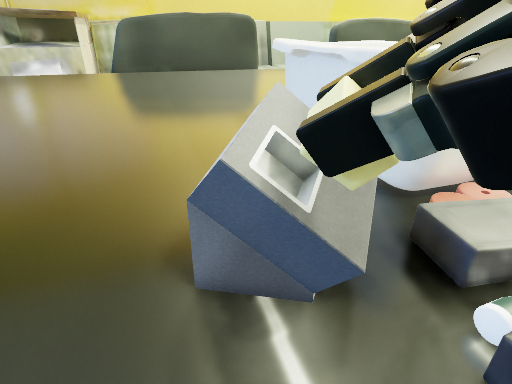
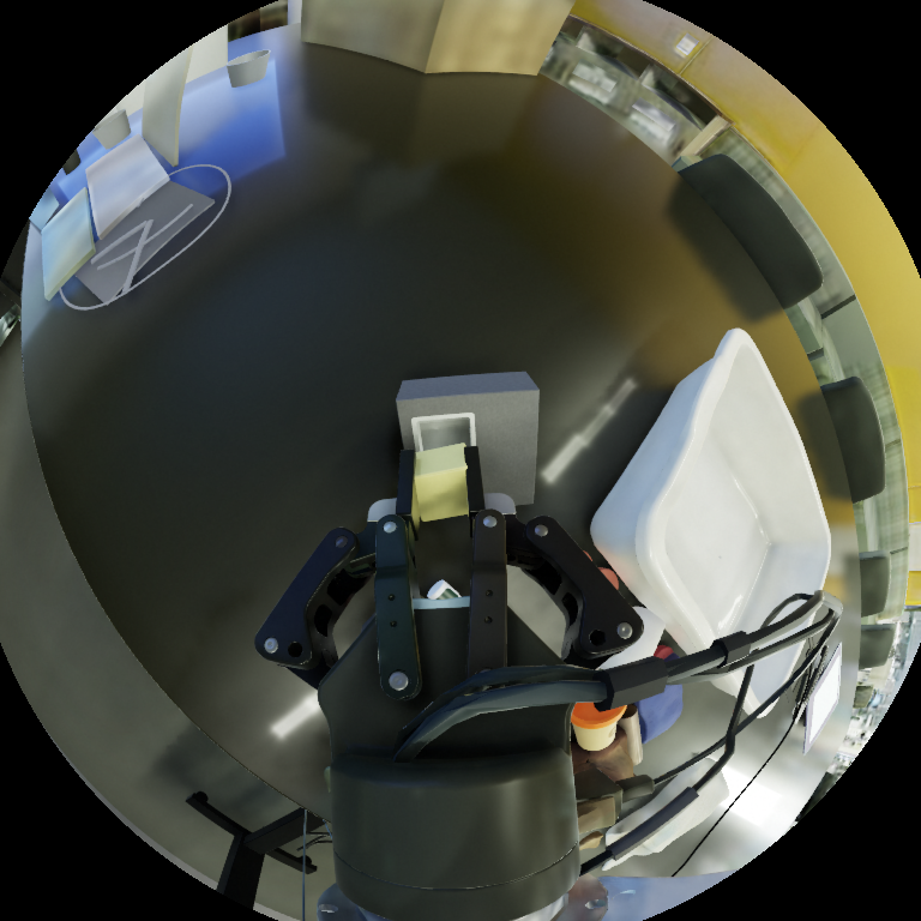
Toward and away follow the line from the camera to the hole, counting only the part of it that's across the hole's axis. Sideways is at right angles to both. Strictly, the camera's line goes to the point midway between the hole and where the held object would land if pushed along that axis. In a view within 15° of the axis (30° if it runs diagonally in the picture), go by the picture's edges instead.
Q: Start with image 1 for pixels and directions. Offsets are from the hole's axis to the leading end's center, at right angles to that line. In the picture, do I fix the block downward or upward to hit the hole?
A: Fix it upward in the picture.

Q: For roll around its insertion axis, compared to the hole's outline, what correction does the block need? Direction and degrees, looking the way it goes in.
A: Clockwise 8°

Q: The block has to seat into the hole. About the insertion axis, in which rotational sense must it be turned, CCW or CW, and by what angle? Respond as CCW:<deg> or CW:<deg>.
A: CW:8

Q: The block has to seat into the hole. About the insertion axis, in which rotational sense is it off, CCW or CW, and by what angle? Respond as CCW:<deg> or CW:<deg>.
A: CCW:8
